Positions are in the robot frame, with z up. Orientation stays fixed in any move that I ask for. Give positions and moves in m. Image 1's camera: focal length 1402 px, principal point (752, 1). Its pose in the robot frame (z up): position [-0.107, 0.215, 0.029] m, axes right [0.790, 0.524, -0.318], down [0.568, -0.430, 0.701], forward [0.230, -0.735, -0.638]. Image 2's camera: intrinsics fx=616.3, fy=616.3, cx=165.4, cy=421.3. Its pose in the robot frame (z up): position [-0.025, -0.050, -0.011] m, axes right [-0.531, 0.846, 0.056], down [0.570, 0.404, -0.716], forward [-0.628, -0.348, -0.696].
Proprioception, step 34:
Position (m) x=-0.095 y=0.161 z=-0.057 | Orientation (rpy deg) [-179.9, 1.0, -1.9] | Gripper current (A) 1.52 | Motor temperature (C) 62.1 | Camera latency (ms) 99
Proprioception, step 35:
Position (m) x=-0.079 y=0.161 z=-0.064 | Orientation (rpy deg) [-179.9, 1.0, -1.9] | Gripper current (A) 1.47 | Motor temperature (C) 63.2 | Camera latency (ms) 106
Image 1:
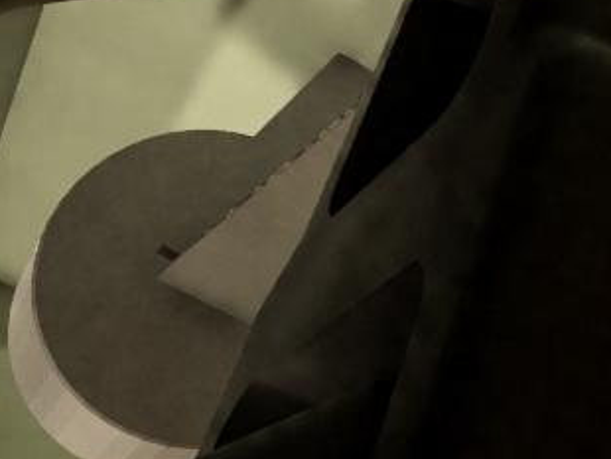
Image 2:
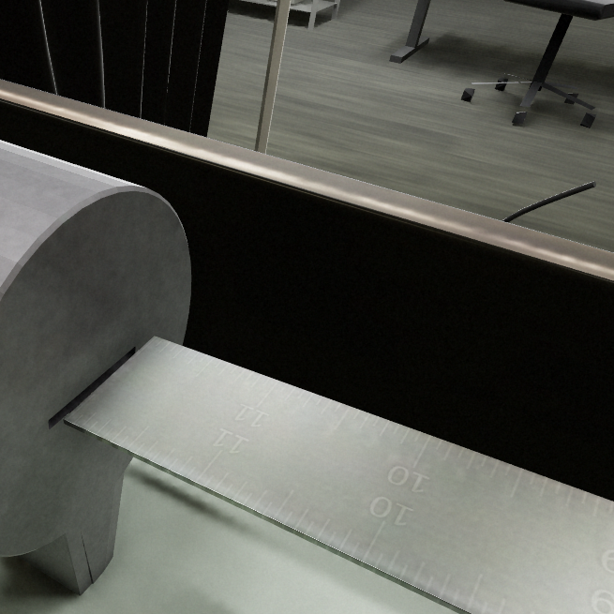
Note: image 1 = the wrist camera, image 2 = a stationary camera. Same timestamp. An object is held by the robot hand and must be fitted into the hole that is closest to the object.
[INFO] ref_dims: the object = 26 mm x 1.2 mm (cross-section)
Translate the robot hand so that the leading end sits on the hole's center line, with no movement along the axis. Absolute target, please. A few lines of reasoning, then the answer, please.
Now at x=-0.079 y=0.161 z=-0.064
Move by x=-0.002 y=0.000 z=-0.006
x: -0.079 - 0.002 = -0.081
y: 0.161 + 0.000 = 0.161
z: -0.064 - 0.006 = -0.070
=> x=-0.081 y=0.161 z=-0.070

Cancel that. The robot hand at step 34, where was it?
x=-0.095 y=0.161 z=-0.057
